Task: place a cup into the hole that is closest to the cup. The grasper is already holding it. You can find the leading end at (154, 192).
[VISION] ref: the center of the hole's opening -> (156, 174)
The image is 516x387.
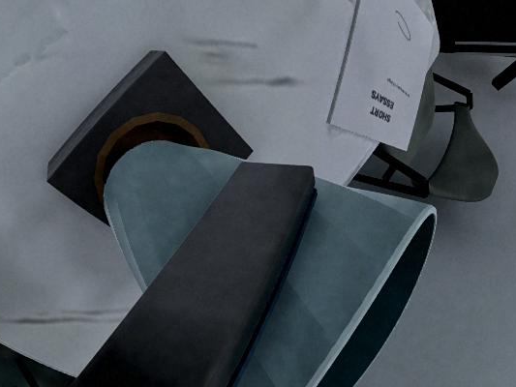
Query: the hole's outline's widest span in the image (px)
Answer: 106 px
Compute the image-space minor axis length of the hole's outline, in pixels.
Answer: 95 px
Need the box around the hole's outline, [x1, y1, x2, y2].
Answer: [102, 120, 205, 221]
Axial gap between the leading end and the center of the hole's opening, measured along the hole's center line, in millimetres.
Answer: 30.1 mm
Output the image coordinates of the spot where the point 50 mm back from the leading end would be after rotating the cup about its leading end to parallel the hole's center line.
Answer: (192, 242)
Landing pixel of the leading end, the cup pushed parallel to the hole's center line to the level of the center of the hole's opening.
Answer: (140, 172)
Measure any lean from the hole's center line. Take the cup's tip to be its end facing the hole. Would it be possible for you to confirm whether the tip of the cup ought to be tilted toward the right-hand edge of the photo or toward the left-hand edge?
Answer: It ought to be tilted toward the right-hand edge.
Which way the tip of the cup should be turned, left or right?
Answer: It should be turned to the right.
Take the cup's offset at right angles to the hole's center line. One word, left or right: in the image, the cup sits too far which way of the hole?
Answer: left
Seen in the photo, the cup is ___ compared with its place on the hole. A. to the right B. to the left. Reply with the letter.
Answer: B
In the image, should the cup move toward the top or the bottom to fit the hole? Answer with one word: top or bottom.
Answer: bottom
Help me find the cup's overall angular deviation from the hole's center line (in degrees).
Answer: 9.5°
